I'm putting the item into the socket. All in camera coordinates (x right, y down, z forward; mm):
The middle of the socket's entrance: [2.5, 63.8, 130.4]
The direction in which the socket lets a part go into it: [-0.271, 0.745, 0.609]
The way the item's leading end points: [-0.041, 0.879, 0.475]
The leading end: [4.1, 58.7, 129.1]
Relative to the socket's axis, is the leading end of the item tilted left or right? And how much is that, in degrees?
Right, 13 deg

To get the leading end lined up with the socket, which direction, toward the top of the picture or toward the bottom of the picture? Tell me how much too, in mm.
Down, 2 mm

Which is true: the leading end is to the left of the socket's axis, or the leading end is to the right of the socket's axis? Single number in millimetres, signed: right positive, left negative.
0

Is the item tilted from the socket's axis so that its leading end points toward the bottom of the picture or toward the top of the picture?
Down
